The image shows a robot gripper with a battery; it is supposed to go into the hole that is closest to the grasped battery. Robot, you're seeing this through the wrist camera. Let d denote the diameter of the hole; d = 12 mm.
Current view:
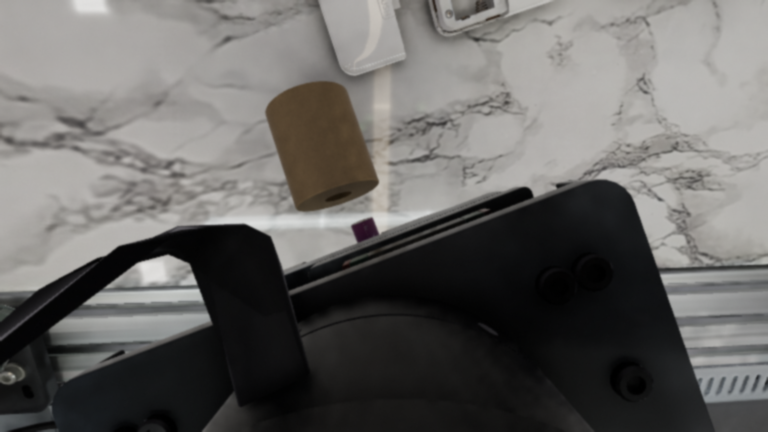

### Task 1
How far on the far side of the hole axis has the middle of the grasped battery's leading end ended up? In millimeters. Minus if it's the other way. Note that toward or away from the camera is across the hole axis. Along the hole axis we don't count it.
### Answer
-1.9
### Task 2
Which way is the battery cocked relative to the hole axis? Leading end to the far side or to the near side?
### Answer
Near side
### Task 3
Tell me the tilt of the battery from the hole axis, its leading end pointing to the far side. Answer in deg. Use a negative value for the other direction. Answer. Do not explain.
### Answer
-11
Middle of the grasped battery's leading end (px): (361, 220)
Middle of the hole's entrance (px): (338, 196)
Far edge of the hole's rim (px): (339, 199)
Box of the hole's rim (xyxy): [325, 191, 351, 201]
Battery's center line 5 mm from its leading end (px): (365, 231)
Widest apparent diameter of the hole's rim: 28 px
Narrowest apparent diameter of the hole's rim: 6 px
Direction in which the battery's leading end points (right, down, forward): [-0.36, -0.93, -0.08]
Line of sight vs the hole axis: 78 degrees
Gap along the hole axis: 13.3 mm
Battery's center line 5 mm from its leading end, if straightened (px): (365, 231)
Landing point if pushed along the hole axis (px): (351, 191)
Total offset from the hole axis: 6.3 mm
